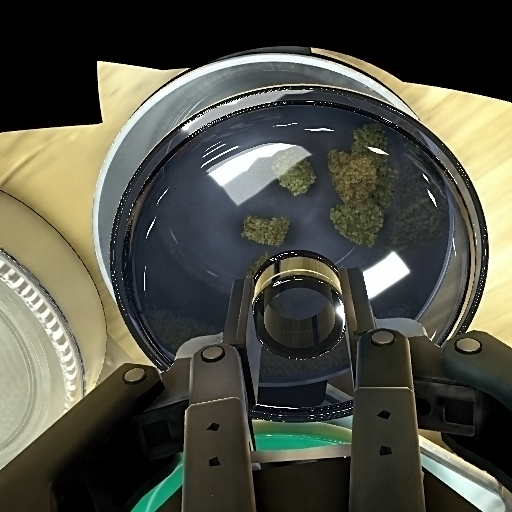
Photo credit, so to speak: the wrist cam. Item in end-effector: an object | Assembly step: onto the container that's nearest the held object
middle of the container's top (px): [272, 243]
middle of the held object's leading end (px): [296, 274]
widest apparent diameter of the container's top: 366 px
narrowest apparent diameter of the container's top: 333 px
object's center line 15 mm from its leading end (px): [297, 297]
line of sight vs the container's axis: 25.2°
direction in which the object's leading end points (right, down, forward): [0.03, -0.44, 0.90]
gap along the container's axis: 9.1 mm
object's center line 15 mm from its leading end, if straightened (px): [298, 297]
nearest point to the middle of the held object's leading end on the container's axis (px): [272, 255]
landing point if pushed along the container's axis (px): [295, 261]
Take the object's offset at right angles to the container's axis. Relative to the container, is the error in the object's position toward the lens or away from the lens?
Away from the lens
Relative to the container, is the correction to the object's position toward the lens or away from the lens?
Toward the lens
